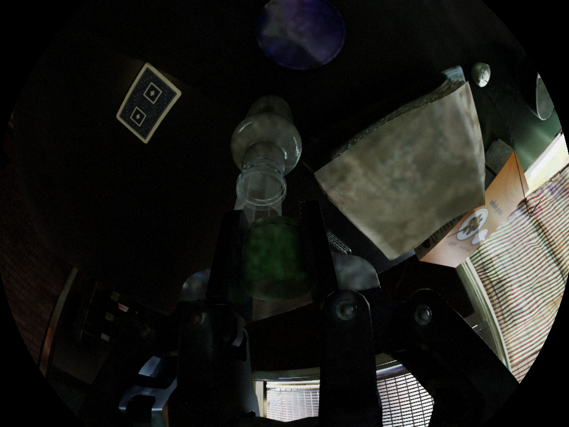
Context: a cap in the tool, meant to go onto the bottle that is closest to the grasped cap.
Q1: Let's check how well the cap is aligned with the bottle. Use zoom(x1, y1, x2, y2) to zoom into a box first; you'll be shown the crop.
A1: zoom(200, 130, 360, 290)
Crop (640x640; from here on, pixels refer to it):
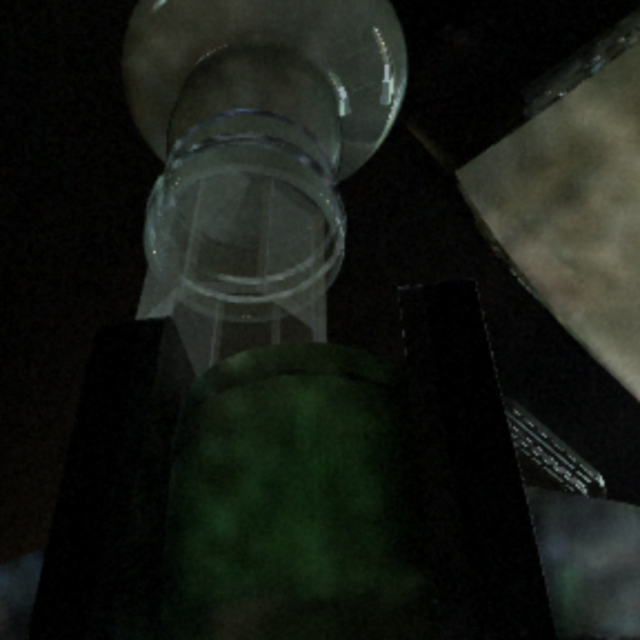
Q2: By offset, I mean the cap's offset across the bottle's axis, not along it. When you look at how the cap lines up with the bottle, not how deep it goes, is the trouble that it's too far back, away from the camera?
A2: Yes
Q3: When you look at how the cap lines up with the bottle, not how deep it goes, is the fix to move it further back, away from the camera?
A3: No
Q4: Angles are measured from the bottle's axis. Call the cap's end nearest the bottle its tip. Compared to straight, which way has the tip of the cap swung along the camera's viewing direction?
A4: Toward the camera
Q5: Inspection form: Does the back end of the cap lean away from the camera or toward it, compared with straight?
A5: The back end leans 3° away from the camera.
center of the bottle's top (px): (232, 354)
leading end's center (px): (303, 424)
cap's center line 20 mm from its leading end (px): (307, 611)
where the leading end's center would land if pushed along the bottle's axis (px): (303, 379)
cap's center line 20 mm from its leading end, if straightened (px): (303, 605)
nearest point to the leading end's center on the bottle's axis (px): (228, 400)
